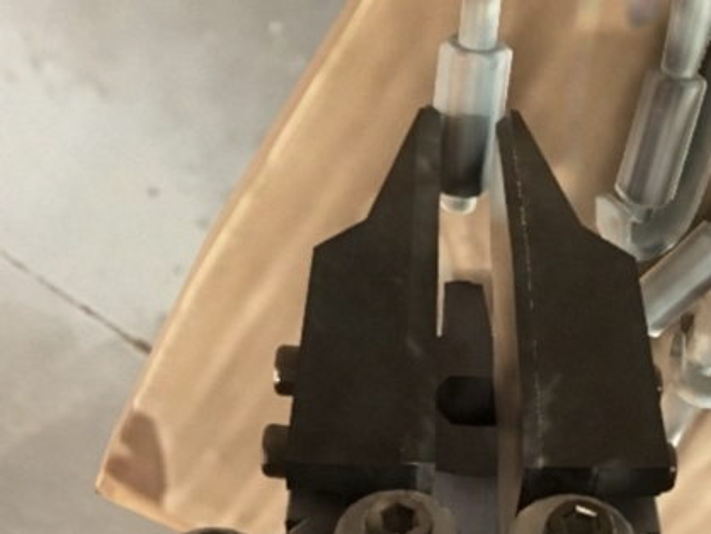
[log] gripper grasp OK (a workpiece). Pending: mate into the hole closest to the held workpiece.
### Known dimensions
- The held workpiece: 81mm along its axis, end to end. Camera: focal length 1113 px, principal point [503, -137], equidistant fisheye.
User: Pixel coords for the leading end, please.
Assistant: [457, 208]
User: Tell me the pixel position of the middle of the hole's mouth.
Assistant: [472, 400]
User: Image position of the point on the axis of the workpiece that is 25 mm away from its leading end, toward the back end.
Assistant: [478, 32]
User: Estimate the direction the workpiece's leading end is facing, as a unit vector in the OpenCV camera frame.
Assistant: [-0.12, 0.97, 0.23]
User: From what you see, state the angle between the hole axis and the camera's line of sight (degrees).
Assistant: 50°
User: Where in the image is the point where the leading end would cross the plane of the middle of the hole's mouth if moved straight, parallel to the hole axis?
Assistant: [442, 361]
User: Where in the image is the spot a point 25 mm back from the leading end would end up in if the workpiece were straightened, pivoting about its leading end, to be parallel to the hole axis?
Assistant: [475, 30]
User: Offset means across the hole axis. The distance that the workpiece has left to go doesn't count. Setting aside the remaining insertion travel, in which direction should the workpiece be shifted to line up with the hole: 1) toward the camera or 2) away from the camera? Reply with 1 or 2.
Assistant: 1
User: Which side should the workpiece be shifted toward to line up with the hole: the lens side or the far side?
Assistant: the lens side
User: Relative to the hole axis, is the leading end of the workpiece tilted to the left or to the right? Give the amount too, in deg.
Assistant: Left, 1°
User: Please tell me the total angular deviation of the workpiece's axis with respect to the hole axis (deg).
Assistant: 1°
